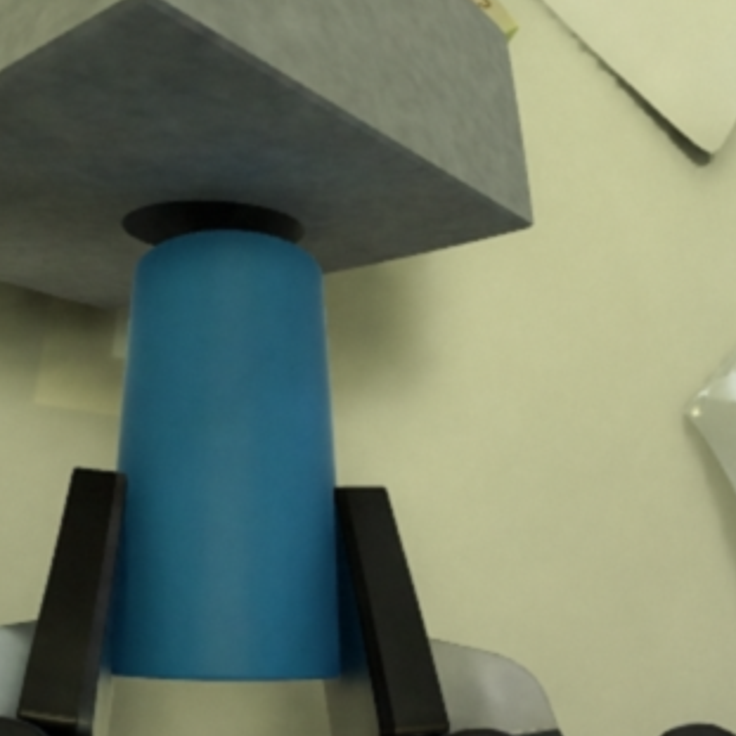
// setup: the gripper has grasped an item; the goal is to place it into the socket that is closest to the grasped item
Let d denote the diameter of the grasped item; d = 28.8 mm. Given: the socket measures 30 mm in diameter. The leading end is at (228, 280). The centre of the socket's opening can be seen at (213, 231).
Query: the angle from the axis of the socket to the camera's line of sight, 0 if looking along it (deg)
73
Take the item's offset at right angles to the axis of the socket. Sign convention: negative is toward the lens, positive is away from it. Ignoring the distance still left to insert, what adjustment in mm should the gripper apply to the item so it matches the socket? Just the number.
5.9
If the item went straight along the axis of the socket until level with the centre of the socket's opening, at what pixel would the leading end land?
(230, 220)
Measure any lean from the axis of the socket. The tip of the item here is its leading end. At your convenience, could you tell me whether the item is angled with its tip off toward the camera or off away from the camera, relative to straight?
Away
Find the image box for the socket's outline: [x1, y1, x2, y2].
[122, 200, 305, 255]
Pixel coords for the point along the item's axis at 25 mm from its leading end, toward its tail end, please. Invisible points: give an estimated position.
(226, 434)
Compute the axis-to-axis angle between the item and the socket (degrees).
17
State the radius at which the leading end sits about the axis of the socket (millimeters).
6.4
